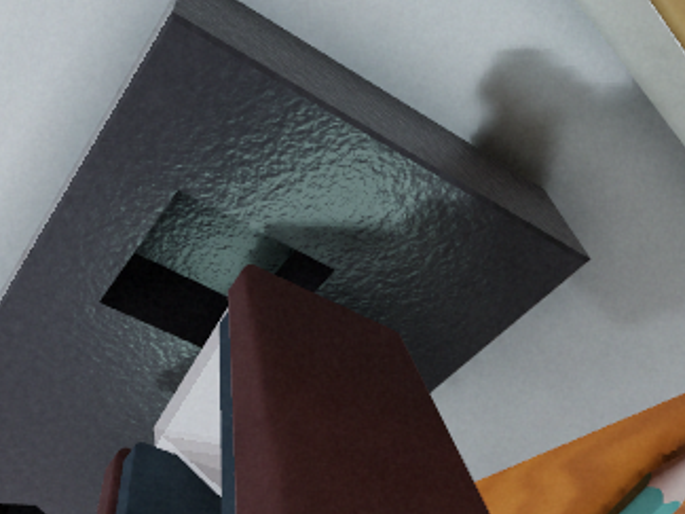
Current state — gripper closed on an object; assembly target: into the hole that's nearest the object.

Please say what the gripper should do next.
Swing the object's tail end 14° left and 3° away from the camera, pivoting on its leading end. Roll it 4° clockwise, as seen from its tail end. Move the object 7.4 mm left and 9.5 mm towards the camera. Then push it straight in.
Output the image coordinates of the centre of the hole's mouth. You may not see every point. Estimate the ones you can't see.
x=214, y=286
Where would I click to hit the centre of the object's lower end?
x=267, y=384
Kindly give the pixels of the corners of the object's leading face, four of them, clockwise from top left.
x=229, y=304, x=378, y=341, x=298, y=450, x=153, y=427
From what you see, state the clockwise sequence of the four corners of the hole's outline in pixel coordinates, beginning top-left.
x=178, y=189, x=335, y=269, x=244, y=366, x=98, y=302
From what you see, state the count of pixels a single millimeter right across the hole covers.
7.7
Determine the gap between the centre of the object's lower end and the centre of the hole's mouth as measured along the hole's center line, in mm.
7.1
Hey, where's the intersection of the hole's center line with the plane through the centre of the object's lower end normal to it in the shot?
x=210, y=328
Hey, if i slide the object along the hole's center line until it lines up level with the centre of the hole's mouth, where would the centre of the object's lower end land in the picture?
x=267, y=340
